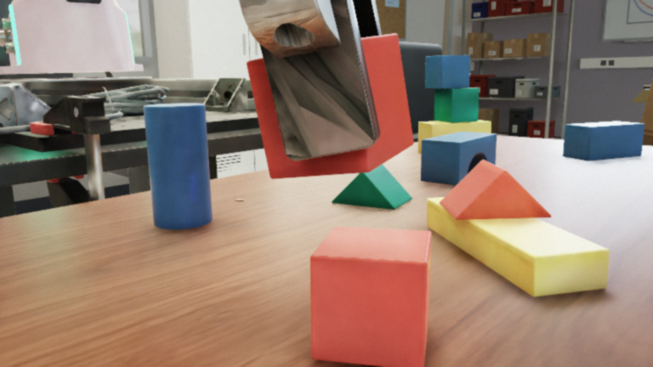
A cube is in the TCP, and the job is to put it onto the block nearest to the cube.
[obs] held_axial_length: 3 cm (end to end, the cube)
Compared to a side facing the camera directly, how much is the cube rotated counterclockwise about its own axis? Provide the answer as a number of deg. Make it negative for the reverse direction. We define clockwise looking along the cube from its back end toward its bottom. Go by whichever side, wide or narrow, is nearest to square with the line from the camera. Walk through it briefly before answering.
Across its bottom, its midline runs from (299, 165) to (394, 157)
Square to the camera, that would run from (291, 171) to (398, 151)
So it's rolled about 30° clockwise
So: -30

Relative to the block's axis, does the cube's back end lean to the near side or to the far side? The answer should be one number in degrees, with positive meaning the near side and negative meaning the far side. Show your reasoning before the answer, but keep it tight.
If it were straight, the cube would be seen about 81° from end-on
It's seen about 80° from end-on
Its back end leans 81 - 80 = 1° to the near side, so its bottom points to the far side
So: +1

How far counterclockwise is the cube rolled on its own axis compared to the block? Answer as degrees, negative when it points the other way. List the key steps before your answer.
Across its bottom, its midline runs from (299, 165) to (394, 157)
Matched to the block, that would run from (293, 169) to (398, 153)
So it's rolled about 17° clockwise
So: -17

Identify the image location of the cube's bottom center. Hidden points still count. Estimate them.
(344, 161)

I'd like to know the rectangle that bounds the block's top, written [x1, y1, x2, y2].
[309, 225, 432, 263]

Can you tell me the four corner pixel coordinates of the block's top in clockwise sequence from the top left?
(333, 225), (432, 229), (427, 263), (309, 256)

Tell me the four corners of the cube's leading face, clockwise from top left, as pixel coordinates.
(269, 179), (325, 153), (415, 144), (370, 172)

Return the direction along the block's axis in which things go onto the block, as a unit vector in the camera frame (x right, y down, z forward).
[0.02, 0.98, 0.20]

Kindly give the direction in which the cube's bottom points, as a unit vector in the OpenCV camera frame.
[0.19, 0.96, 0.21]

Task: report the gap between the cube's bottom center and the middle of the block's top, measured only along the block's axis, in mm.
22.8 mm

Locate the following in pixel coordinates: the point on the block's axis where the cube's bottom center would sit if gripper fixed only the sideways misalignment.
(374, 160)

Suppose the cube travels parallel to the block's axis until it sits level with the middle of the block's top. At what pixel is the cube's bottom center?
(345, 244)
